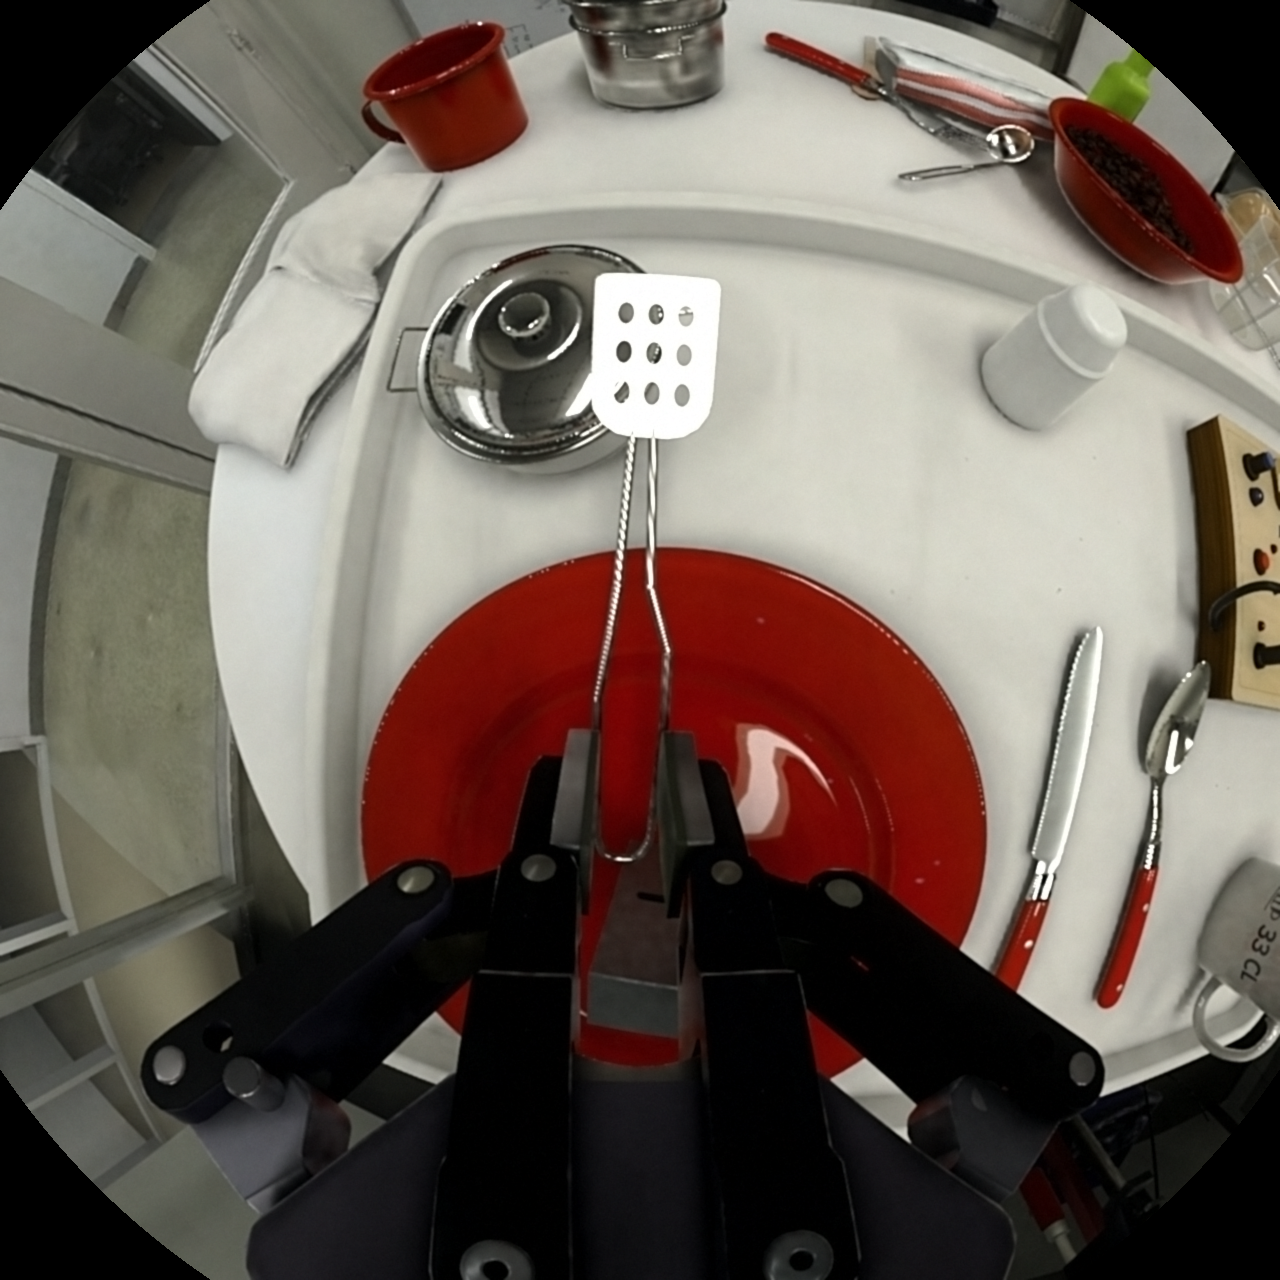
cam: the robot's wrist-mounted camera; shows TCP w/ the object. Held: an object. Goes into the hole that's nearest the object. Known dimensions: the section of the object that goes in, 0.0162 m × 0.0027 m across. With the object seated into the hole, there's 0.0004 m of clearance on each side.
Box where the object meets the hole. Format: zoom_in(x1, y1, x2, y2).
zoom_in(420, 630, 820, 1030)
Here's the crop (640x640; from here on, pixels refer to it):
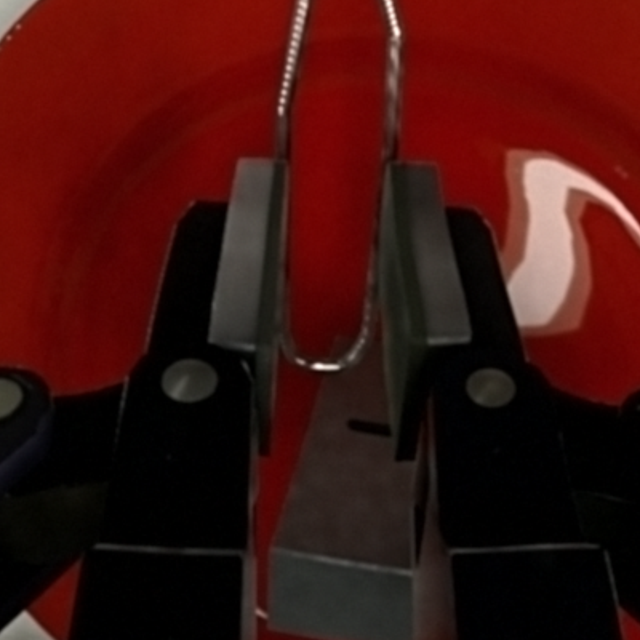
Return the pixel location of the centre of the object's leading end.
(321, 370)
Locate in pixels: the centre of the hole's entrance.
(390, 431)
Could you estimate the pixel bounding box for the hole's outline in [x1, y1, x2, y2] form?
[346, 418, 435, 441]
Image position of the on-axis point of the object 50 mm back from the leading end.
(343, 81)
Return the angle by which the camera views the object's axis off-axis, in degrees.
51°
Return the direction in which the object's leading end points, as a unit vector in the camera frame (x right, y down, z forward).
[-0.07, 0.96, 0.26]
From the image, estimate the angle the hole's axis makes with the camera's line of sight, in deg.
46°
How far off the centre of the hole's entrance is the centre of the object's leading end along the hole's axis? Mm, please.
23.1 mm
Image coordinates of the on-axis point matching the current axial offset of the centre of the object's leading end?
(404, 337)
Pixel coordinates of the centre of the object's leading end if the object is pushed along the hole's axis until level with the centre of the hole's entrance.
(313, 465)
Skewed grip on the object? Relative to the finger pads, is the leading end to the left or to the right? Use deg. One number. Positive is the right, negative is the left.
-1
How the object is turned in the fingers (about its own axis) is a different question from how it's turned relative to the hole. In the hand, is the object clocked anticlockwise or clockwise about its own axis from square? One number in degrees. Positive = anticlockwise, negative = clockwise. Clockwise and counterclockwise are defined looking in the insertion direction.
-1
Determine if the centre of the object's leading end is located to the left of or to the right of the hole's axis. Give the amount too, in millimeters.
left, 13.1 mm
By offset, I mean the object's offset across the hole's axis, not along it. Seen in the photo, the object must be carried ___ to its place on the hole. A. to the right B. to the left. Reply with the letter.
A
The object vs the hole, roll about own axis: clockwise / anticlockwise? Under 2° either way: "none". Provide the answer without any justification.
anticlockwise
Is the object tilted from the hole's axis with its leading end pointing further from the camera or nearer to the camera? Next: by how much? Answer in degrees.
nearer, 1°
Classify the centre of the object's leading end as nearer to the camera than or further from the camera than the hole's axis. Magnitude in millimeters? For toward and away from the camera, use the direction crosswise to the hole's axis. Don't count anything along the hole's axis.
nearer, 11.3 mm
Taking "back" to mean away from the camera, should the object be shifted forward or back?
back
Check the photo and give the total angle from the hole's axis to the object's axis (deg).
1°
